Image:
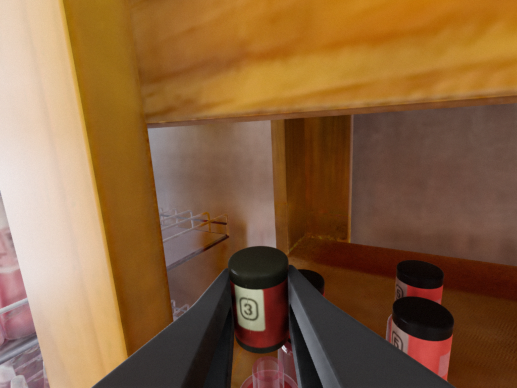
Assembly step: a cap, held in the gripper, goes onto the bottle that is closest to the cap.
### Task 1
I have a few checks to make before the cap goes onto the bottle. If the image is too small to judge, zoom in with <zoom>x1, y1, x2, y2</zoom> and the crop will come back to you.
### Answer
<zoom>130, 148, 370, 388</zoom>
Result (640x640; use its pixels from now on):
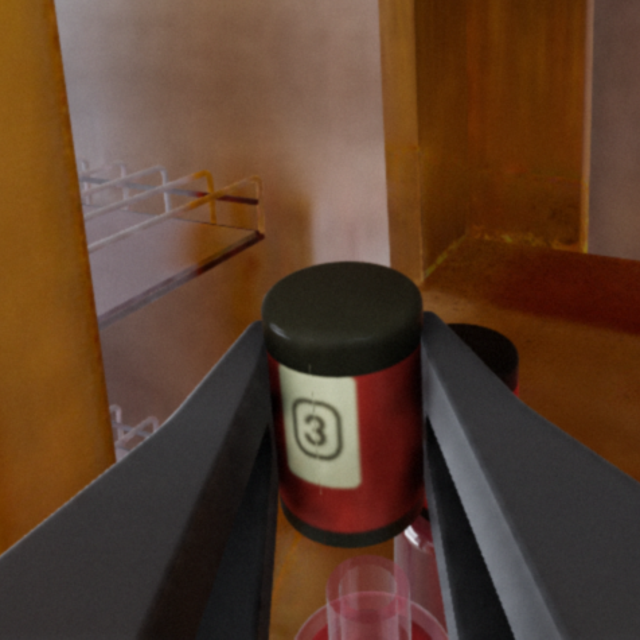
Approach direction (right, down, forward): [0.05, 0.97, 0.22]
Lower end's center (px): (352, 488)
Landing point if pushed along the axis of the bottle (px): (358, 596)

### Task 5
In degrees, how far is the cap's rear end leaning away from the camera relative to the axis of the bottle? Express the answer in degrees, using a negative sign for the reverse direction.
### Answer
-3.2

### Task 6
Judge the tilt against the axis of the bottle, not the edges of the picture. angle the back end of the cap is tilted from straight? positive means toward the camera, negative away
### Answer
+3.2°

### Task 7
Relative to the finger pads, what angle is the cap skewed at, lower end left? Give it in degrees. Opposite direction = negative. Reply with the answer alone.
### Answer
-0.2
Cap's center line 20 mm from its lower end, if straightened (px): (346, 365)
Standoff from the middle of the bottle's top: 18.9 mm
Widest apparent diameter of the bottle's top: 84 px
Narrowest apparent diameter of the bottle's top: 68 px

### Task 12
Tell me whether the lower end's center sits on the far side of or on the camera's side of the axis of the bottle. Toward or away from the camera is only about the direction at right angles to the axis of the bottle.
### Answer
Camera's side
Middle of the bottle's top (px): (367, 587)
